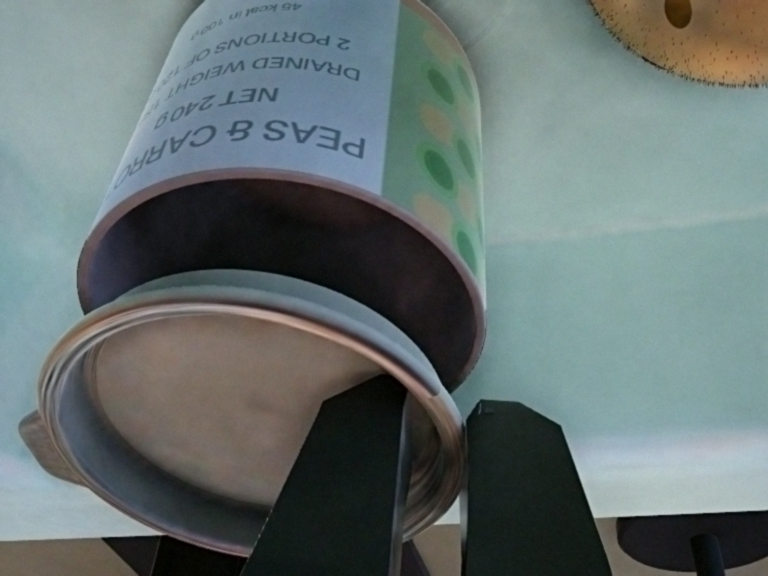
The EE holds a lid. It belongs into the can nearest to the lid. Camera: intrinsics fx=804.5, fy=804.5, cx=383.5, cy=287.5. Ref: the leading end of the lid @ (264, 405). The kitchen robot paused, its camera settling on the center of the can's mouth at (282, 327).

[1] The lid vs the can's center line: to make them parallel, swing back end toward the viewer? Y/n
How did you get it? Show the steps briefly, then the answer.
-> If it were straight, the lid would be seen about 57° from end-on
It's seen about 53° from end-on
Its back end leans 57 - 53 = 4° toward the viewer, so its leading end points away from the viewer
=> no
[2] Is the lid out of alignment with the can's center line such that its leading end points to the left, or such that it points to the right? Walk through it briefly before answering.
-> Leading end at (264, 405)
10 mm back along its center line: (251, 457)
If it were straight, that would be at (253, 460)
The difference has a component of 3.4 px to the left
At about 6.68 px/mm, that's 3.4 / 6.68 = 0.5 mm
Its back end leans asin(0.5 / 10) = 3° that way, so its leading end points to the right
=> right
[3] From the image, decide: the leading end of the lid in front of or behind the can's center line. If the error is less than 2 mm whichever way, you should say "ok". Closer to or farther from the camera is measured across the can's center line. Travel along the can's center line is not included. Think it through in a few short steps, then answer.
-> Leading end at (264, 405), can at (282, 327)
Gap along the axis ≈ 7.2 mm
Pushed straight in, it lands at (271, 369)
Its miss has a component of 43.0 px away from the viewer
Scale that way ≈ 3.75 px/mm
Offset = 43.0 / 3.75 = 11.5 mm
=> behind
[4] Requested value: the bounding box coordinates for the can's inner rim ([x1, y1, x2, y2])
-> [87, 180, 473, 430]
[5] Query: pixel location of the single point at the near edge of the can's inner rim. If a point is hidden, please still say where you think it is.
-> (310, 184)
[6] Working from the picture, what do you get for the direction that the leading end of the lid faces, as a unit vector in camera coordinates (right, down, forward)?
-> [0.09, -0.67, 0.73]
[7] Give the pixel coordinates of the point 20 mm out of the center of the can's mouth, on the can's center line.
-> (261, 438)
